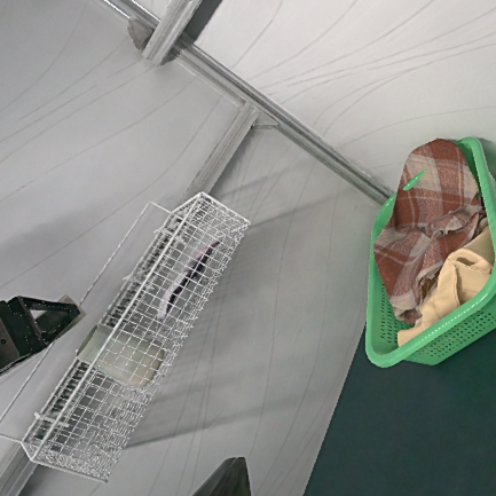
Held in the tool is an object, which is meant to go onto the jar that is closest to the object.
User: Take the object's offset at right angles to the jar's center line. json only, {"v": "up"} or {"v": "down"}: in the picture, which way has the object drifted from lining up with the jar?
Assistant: {"v": "up"}
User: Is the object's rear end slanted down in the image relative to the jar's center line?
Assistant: no
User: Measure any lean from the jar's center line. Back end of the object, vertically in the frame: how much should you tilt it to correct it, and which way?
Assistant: 18°, down
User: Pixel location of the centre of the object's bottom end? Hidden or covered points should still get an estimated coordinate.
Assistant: (68, 327)
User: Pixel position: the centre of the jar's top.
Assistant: (86, 340)
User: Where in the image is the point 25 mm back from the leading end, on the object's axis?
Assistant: (53, 313)
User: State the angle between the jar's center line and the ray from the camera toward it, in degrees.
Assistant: 84°
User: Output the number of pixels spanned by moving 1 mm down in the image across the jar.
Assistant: 0.9
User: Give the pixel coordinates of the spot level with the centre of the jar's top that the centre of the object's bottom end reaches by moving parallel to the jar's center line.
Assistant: (88, 335)
